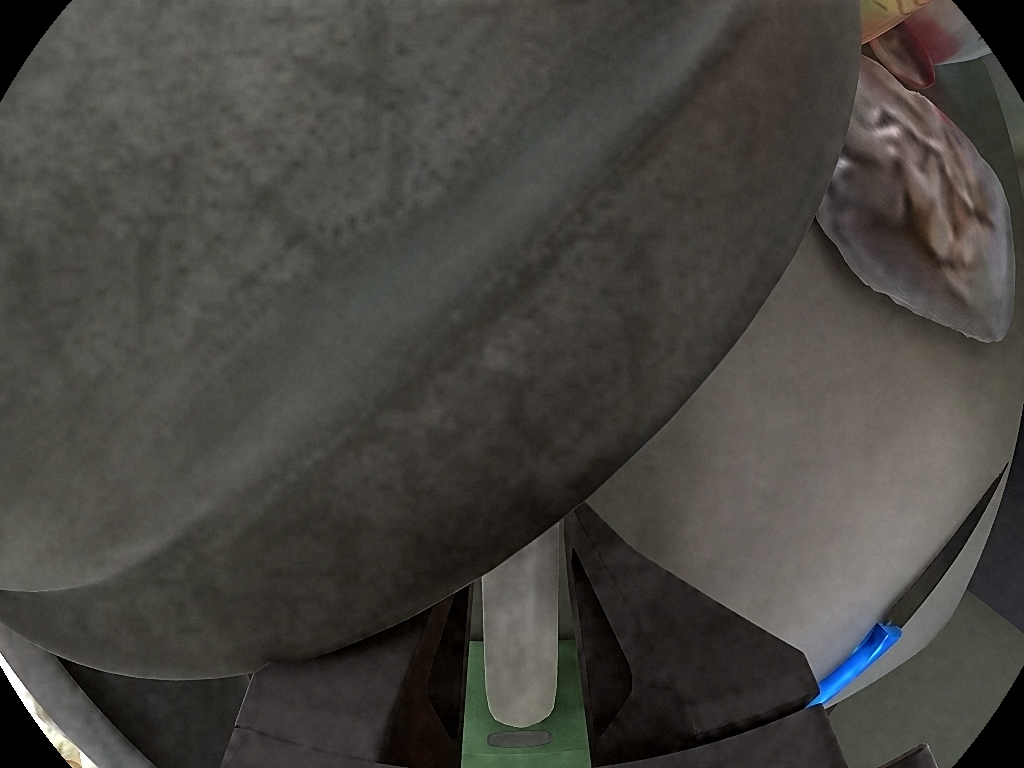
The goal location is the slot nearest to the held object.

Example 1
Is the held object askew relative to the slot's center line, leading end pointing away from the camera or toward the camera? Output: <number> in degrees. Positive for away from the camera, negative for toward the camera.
+1

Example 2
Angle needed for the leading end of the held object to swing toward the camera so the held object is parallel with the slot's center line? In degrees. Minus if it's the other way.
+1
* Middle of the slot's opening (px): (519, 739)
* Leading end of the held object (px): (521, 719)
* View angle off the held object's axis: 31°
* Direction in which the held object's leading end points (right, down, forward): [0.02, 0.98, 0.19]
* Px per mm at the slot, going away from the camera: 1.8
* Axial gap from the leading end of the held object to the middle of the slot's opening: 18.3 mm
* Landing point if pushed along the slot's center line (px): (519, 739)
